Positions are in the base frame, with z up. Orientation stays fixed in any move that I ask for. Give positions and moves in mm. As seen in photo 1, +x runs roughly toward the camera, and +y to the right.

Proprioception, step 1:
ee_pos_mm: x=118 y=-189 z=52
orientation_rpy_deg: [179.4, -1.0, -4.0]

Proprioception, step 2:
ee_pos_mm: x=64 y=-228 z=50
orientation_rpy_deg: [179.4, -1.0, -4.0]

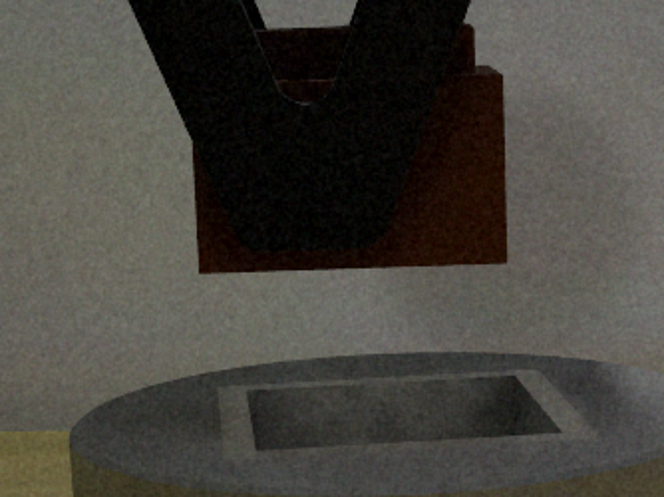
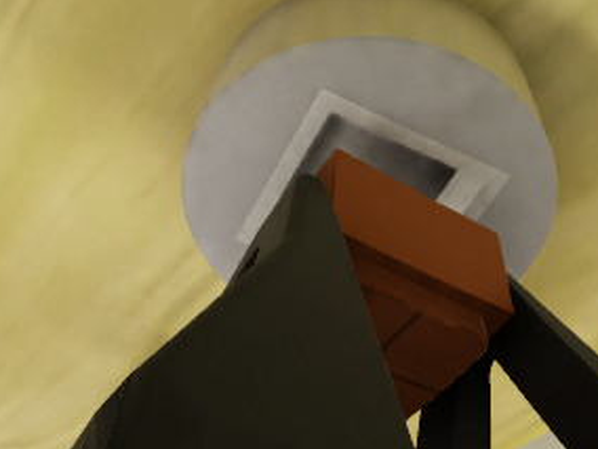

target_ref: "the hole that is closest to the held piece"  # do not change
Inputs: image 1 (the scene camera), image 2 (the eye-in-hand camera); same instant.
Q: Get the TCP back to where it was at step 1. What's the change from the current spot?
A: x=54 y=39 z=2
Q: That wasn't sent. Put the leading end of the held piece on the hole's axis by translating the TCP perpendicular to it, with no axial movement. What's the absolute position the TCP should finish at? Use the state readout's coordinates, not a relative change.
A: x=62 y=-224 z=50
